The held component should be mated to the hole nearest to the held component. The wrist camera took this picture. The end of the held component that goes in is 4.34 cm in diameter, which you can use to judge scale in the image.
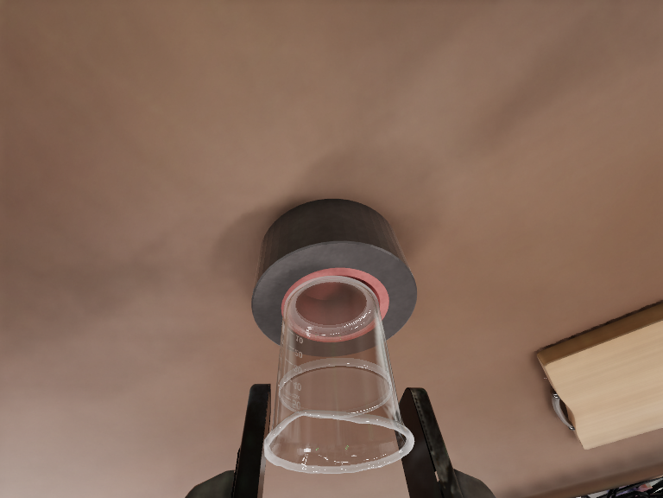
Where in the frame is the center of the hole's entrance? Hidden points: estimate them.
x=335, y=308
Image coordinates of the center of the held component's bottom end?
x=331, y=303
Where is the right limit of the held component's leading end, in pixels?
x=374, y=300
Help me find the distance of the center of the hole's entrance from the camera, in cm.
15.7 cm
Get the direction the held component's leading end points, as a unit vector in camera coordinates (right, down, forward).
[-0.04, -0.65, 0.76]
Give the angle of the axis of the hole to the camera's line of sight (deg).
48°
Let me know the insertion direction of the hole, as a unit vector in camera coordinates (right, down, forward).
[-0.08, -0.60, 0.80]
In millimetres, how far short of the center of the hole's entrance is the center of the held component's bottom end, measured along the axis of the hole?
4 mm
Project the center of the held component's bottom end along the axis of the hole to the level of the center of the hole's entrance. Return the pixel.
x=330, y=296
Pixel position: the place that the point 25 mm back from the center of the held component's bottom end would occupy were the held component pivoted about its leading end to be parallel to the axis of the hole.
x=336, y=349
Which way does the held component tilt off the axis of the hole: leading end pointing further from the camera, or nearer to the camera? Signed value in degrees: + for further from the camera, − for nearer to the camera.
-3
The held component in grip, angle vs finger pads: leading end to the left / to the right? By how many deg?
Right, 1°
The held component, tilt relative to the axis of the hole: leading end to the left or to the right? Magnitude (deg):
Right, 3°
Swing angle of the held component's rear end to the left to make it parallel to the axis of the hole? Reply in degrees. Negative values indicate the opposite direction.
-3
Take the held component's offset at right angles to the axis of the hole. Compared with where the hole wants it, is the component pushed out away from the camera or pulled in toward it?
Pulled in
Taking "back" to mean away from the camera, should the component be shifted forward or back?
back
